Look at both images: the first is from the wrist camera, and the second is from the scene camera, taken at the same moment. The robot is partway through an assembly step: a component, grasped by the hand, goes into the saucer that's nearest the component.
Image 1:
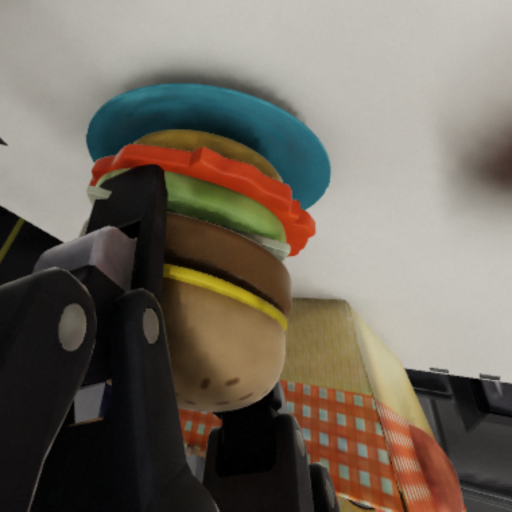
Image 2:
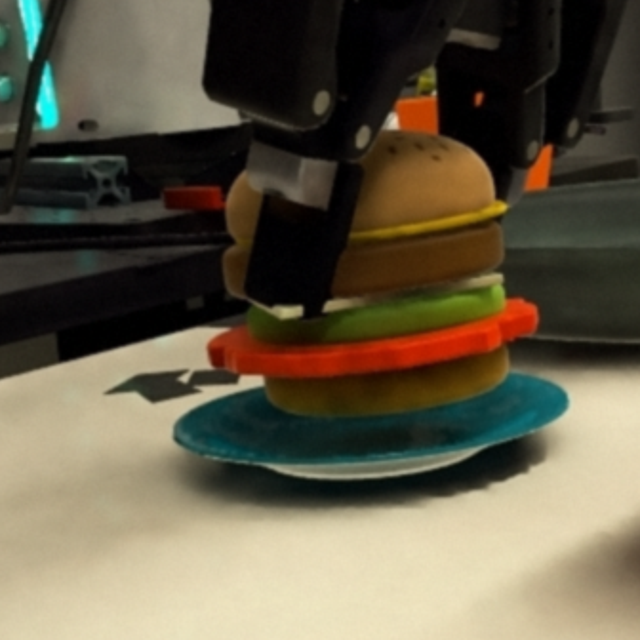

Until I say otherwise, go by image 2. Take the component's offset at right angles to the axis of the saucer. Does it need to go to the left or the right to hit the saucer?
left
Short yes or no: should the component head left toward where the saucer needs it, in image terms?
Yes
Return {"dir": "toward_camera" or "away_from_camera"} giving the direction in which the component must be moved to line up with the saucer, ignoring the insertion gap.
{"dir": "toward_camera"}
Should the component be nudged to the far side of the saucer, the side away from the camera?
No
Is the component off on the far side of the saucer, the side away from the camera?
Yes
